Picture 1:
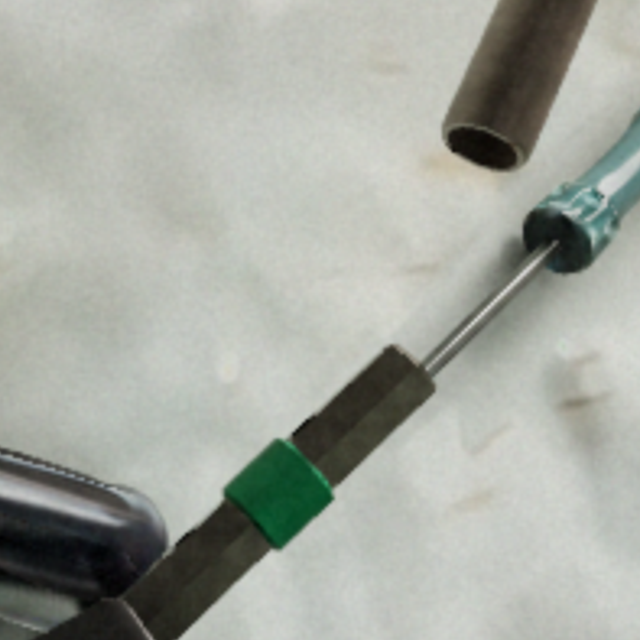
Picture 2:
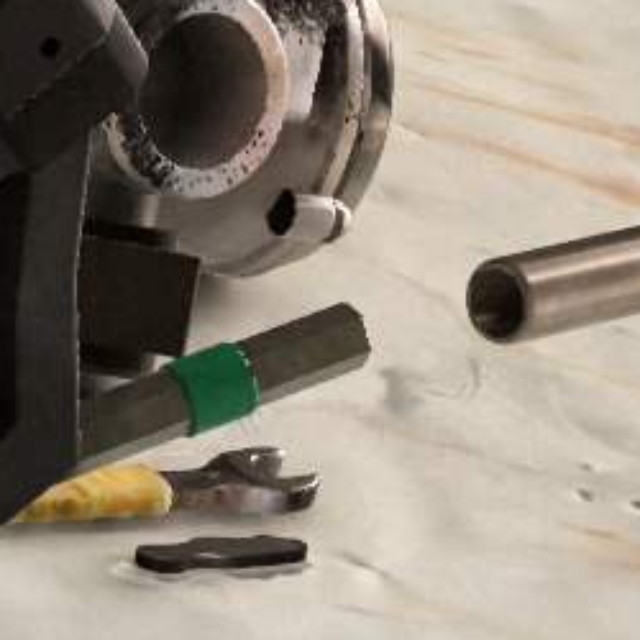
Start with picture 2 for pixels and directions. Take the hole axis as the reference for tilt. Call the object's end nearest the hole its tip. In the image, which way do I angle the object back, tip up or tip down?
Tip down
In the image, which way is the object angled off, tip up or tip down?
Tip up
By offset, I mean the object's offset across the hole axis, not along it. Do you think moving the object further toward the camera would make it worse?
Yes
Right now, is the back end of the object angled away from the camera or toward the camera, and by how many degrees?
Away from the camera, 21 degrees
